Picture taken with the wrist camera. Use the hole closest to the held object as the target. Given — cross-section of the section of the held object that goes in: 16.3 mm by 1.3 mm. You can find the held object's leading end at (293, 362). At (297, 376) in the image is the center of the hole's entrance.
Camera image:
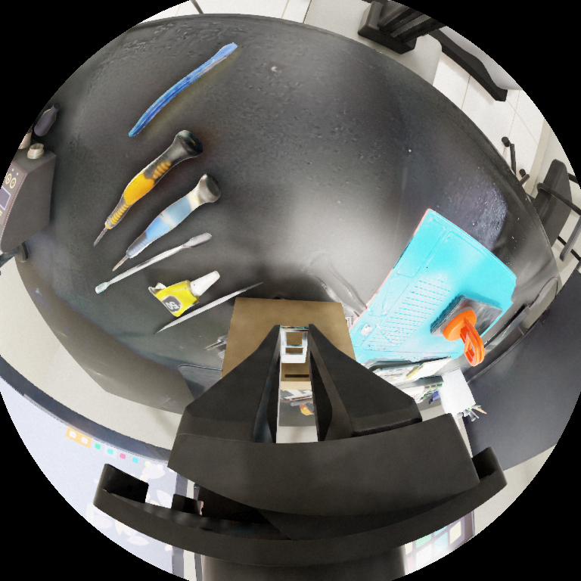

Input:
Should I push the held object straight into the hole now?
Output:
No. Swing the held object's rear end 4° right, pivoting on its leading end. Twist it 2° counterclockwise, as seen from its rear end. Move the held object 5 mm right and 4 mm towards the camera. Then guide it straight in.
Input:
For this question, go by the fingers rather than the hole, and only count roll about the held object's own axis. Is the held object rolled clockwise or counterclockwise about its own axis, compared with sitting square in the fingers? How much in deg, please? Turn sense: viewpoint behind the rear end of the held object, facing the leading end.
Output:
clockwise, 1°
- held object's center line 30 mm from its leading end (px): (294, 335)
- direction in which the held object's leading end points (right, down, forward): [-0.03, 0.76, 0.65]
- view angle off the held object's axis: 30°
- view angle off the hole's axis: 26°
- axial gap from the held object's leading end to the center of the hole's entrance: 12 mm
